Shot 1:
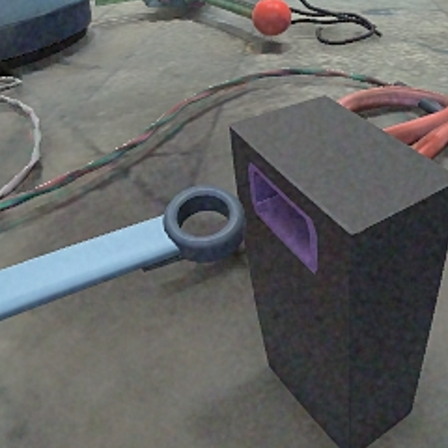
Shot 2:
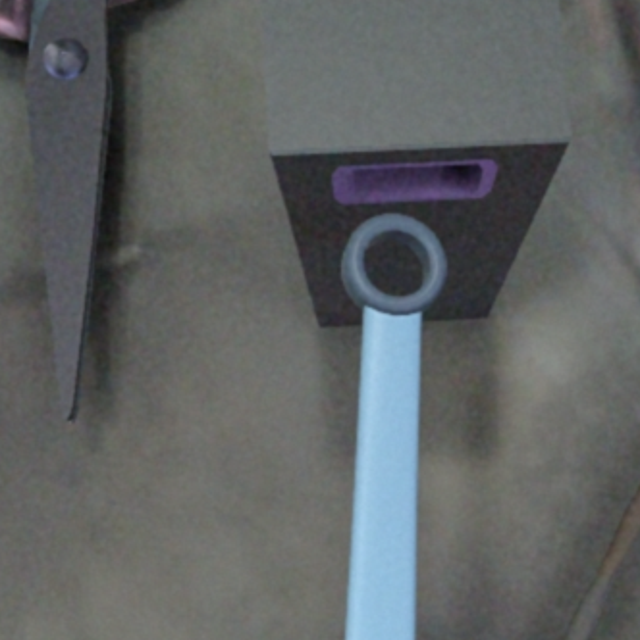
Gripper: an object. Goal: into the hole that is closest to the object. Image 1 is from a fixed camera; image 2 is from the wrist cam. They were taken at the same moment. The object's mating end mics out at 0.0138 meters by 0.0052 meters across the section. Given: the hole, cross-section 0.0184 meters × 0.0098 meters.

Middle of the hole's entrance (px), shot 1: (280, 216)
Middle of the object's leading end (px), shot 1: (242, 210)
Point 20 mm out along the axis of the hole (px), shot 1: (175, 261)
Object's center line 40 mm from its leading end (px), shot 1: (22, 286)
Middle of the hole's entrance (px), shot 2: (414, 183)
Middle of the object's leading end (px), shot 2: (396, 218)
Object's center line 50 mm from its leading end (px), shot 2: (381, 594)
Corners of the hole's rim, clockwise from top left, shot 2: (345, 169), (485, 163), (476, 195), (348, 201)
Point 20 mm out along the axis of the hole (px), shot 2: (424, 324)
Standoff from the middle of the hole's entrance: 5.8 mm
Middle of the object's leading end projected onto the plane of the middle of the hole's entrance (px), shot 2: (393, 177)
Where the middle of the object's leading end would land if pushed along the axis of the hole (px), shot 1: (270, 198)
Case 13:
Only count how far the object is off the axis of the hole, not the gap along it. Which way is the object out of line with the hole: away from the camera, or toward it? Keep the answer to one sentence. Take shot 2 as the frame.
It is out of line toward the camera.
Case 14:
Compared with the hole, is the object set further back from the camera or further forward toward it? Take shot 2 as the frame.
Further forward
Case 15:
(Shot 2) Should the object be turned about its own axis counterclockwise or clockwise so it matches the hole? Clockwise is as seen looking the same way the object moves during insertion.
Counterclockwise
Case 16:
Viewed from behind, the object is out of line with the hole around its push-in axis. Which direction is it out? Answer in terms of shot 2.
Clockwise
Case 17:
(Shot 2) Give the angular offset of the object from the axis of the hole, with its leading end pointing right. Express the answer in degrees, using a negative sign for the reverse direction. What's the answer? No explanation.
6
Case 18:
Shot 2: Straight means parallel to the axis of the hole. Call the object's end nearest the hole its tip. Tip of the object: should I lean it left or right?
Left.
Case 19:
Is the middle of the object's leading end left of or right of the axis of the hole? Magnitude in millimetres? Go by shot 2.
Left, 2.8 mm
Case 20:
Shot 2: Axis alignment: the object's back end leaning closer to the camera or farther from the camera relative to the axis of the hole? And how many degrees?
0°
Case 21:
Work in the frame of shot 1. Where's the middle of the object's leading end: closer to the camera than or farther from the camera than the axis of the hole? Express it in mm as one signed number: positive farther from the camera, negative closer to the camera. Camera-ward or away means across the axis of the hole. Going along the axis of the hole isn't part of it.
0.9
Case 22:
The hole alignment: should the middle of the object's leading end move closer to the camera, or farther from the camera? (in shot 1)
Closer
